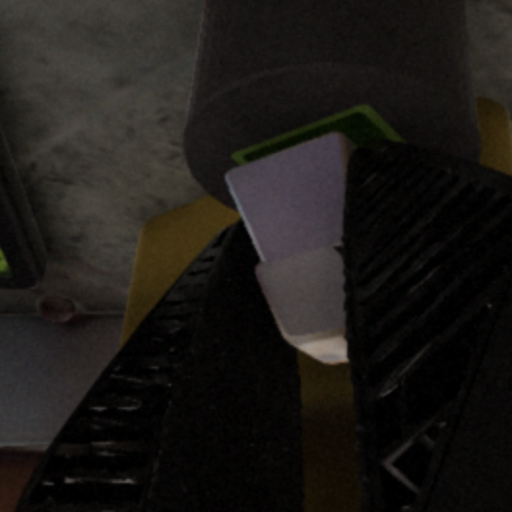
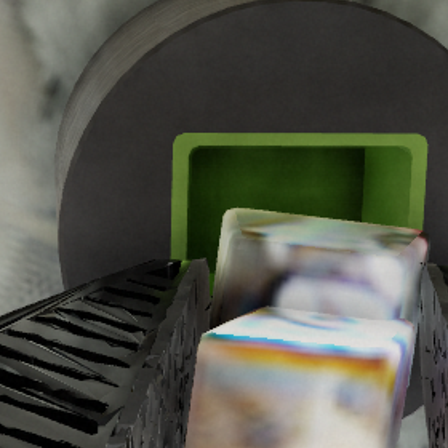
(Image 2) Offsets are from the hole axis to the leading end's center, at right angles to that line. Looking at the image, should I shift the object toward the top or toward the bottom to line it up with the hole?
Shift it toward the top of the image.
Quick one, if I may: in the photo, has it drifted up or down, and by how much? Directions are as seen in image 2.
Down, 5.8 mm
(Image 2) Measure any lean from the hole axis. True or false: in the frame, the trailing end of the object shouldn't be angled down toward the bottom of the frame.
False
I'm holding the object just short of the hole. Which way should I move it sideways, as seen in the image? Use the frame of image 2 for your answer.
Left.
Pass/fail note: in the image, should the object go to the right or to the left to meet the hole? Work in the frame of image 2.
To the left
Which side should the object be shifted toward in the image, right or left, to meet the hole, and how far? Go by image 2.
Left, 0.9 mm
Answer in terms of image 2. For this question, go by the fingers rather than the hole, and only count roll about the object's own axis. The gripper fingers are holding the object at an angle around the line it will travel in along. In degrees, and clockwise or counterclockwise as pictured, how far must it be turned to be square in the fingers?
7 degrees, counterclockwise
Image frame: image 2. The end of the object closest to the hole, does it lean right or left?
It leans right.
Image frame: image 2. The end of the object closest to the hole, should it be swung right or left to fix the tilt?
It should be swung left.
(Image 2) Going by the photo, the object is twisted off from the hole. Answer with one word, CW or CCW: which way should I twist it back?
CCW
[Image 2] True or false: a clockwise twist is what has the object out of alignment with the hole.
True
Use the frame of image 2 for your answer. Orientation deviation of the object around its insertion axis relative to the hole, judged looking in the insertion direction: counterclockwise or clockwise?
clockwise
